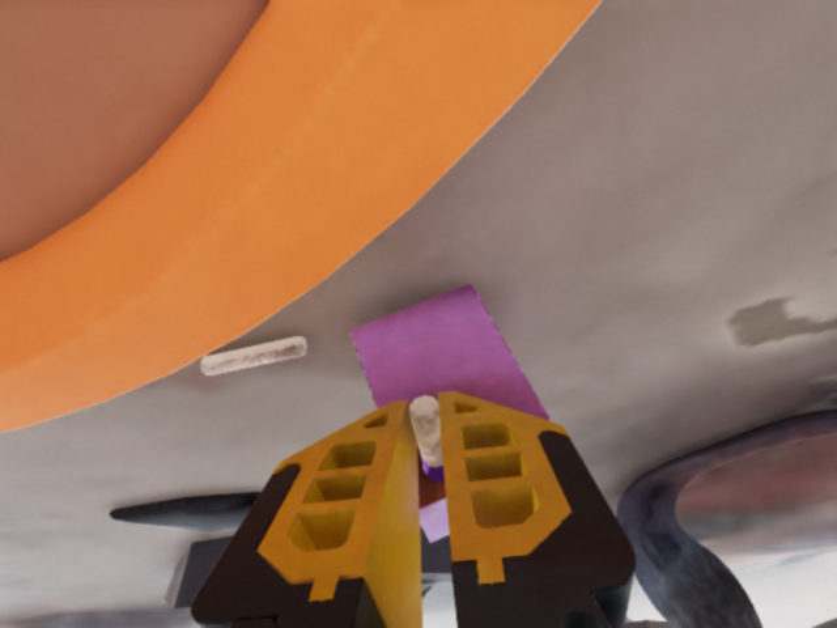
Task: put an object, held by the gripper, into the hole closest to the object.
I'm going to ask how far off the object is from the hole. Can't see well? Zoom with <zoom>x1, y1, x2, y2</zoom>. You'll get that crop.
<zoom>370, 360, 520, 510</zoom>
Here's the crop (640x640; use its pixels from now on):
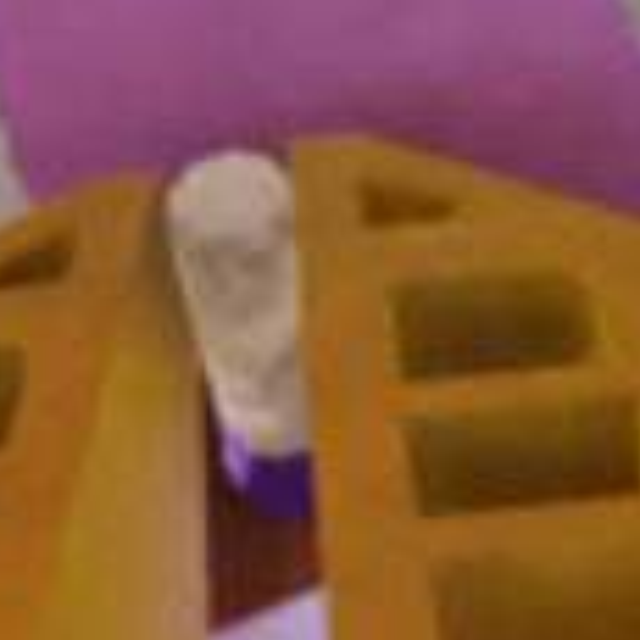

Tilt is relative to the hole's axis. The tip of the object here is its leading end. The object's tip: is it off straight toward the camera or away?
Toward, by 12.5°.

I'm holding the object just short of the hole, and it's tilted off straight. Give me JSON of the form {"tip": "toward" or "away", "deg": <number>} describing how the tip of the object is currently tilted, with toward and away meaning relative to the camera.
{"tip": "toward", "deg": 12.5}

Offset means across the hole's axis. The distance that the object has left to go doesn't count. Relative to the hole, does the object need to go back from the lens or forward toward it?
Forward toward the lens, 1 mm.

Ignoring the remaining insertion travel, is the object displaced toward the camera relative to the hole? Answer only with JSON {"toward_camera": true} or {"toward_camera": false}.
{"toward_camera": false}
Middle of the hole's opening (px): (311,427)
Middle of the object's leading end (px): (281,412)
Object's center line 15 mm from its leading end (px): (248,275)
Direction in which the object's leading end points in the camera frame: [0.16, 0.74, 0.66]
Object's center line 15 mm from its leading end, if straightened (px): (254,323)
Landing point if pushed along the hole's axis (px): (285,424)
